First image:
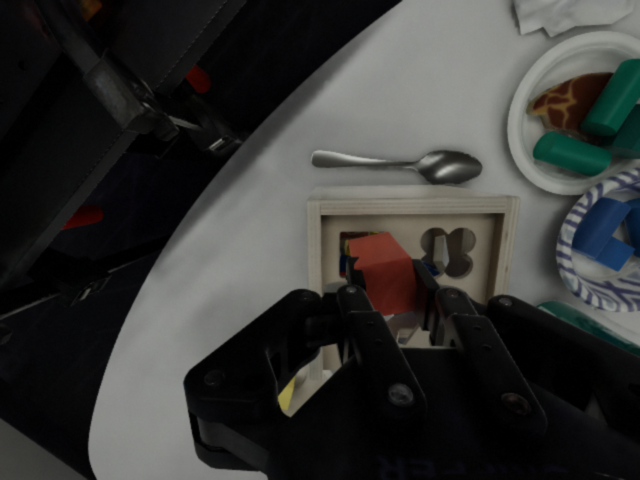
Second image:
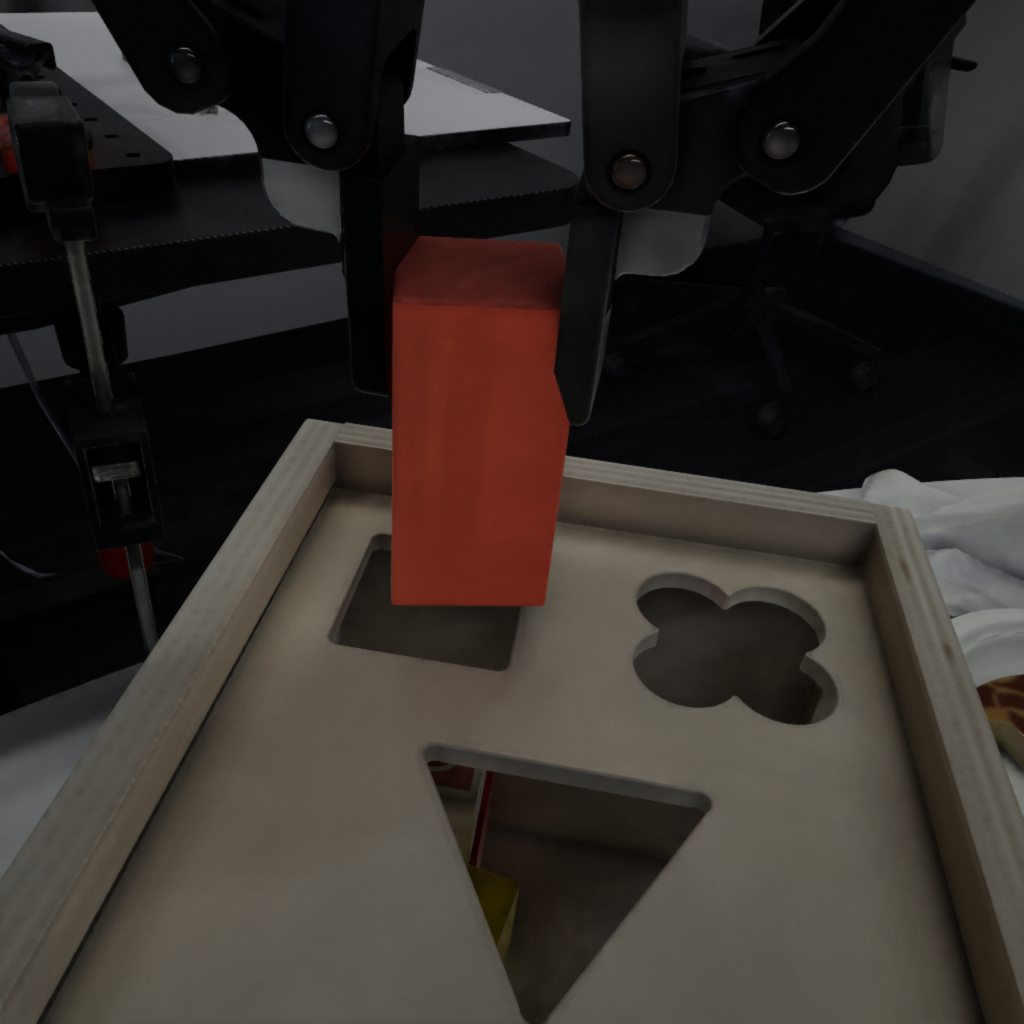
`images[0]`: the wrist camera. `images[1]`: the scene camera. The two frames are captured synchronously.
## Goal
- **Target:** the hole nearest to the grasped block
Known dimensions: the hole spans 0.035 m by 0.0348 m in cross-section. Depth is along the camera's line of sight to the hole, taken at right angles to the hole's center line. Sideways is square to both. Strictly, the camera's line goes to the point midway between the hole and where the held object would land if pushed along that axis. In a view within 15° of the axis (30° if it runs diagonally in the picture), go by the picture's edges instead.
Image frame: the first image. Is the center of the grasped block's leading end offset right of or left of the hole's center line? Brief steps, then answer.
Leading end at (372, 255), hole at (363, 255)
Gap along the axis ≈ 8.7 mm
Pushed straight in, it lands at (370, 251)
Its miss has a component of 8.0 px right
Scale that way ≈ 1.39 px/mm
Offset = 8.0 / 1.39 = 5.8 mm
=> right
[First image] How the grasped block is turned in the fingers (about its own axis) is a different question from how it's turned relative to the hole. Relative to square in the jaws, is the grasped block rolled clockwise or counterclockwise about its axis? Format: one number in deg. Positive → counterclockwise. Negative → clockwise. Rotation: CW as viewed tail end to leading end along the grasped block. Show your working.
Across its leading end, its midline runs from (352, 259) to (392, 250)
Square in the fingers, that would run from (351, 254) to (393, 255)
So it's rolled about 15° counterclockwise
=> 15
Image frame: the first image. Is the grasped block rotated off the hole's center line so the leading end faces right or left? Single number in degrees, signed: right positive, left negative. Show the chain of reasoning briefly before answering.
Leading end at (372, 255)
50 mm back along its center line: (384, 281)
If it were straight, that would be at (385, 281)
The difference has a component of 1.5 px left
At about 1.89 px/mm, that's 1.5 / 1.89 = 0.8 mm
Its tail end leans asin(0.8 / 50) = 1° that way, so its leading end points right
=> 1
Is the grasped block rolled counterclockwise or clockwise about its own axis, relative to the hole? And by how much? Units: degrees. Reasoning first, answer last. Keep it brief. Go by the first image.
Across its leading end, its midline runs from (352, 259) to (392, 250)
Matched to the hole, that would run from (351, 255) to (393, 255)
So it's rolled about 13° counterclockwise
=> counterclockwise, 13 deg
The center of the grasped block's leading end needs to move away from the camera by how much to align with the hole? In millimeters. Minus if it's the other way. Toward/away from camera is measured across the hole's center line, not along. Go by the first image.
0.2
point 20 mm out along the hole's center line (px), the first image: (366, 263)
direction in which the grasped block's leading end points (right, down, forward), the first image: [0.04, -0.24, 0.97]
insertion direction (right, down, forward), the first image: [0.03, -0.23, 0.97]
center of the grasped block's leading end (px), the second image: (465, 559)
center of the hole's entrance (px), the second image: (435, 597)
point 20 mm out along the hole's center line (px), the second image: (439, 517)
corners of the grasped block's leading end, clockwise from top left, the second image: (393, 515), (529, 517), (545, 608), (391, 608)
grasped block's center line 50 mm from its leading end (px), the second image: (479, 326)
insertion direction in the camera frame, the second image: [-0.09, 0.81, 0.58]
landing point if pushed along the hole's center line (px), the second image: (462, 593)
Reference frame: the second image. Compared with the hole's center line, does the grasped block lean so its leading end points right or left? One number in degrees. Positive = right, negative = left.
1
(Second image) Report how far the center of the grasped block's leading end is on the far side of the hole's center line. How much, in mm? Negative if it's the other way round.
1.7
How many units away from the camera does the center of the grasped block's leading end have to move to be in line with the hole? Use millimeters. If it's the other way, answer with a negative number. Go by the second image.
-1.7
